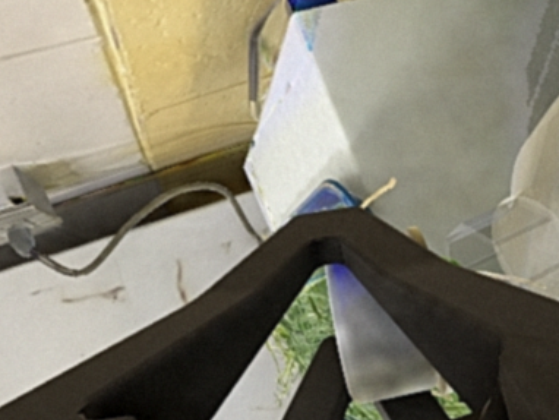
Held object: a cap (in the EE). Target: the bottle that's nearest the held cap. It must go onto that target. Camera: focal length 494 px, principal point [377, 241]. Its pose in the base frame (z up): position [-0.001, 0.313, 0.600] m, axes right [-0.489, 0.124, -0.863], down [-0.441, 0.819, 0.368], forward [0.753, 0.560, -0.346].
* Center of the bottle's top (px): [480, 281]
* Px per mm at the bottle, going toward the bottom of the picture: 4.9
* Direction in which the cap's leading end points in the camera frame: [0.98, -0.19, 0.06]
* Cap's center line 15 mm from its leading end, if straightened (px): [363, 341]
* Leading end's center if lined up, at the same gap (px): [429, 306]

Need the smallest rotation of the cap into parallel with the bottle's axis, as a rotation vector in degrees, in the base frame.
[0, -20, 0]

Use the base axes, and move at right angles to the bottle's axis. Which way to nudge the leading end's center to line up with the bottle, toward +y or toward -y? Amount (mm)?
-y, 0.1 mm

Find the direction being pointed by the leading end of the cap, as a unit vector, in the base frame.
[-0.35, 0.00, -0.94]

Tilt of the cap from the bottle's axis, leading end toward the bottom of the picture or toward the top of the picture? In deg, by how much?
Down, 14.6 degrees

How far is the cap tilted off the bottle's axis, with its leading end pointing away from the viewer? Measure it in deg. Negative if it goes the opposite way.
-14.4

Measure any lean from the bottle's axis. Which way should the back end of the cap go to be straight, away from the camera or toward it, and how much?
Toward the camera, 14.4 degrees.
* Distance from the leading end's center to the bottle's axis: 0.3 mm
